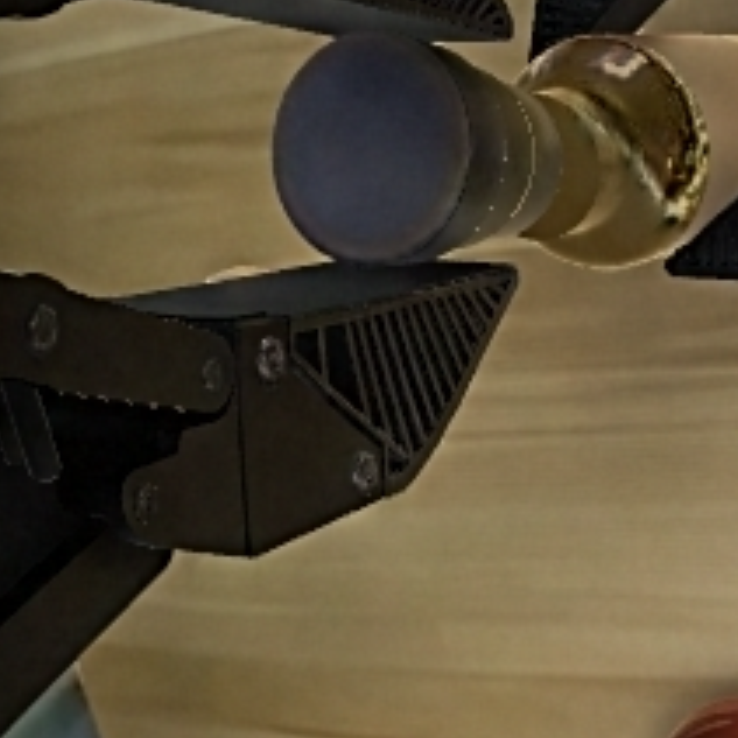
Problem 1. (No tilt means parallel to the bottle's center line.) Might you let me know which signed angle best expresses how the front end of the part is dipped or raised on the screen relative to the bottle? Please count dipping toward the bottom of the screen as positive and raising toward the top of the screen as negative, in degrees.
+6°

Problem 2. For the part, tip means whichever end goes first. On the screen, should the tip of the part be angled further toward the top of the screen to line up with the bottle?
Yes

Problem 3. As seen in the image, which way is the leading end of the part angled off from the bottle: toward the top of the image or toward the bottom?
bottom

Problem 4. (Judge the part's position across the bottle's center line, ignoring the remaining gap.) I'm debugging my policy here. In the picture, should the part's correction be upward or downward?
Downward

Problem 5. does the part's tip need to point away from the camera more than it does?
no

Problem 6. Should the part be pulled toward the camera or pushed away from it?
pulled

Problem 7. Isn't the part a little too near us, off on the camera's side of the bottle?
No
